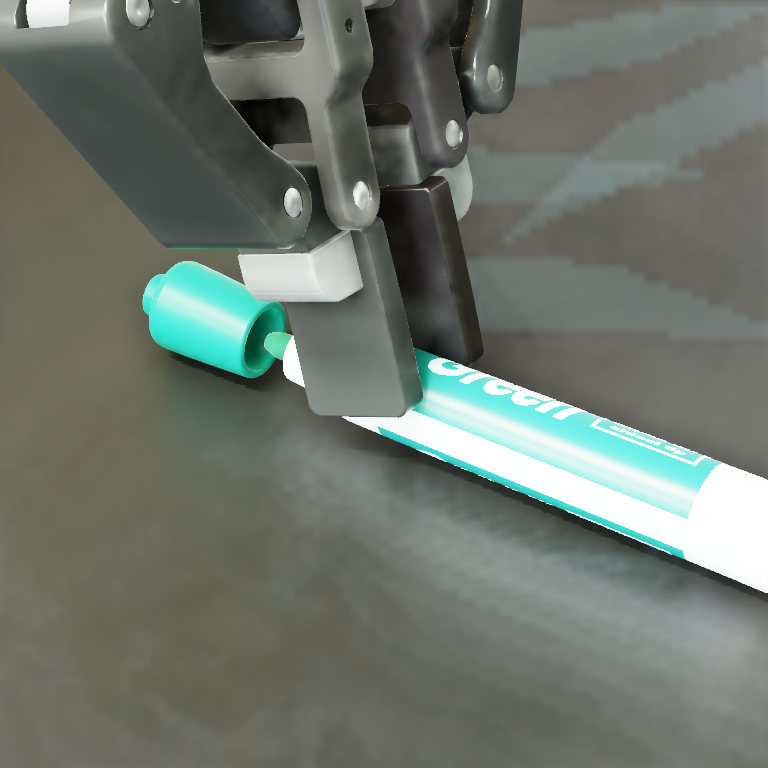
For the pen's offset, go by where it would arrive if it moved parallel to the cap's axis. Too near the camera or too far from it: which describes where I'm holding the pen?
Too near the camera.
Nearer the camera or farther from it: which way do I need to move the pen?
Farther from it.
